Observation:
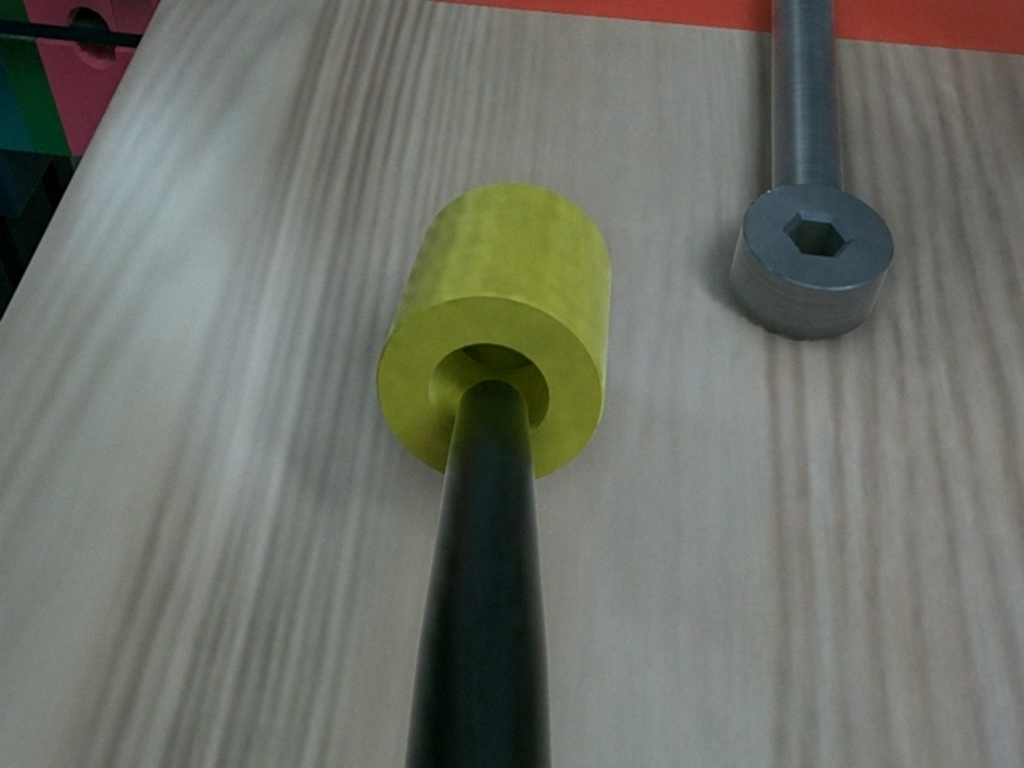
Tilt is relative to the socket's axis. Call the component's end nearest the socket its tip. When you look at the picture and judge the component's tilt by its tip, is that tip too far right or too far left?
The tip is too far left.
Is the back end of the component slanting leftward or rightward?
It slants rightward.
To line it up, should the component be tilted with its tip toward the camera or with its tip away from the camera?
Tilt it 5° with its tip toward the camera.
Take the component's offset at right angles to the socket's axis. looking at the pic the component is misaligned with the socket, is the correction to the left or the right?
to the left
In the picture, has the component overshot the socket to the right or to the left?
It has overshot to the right.
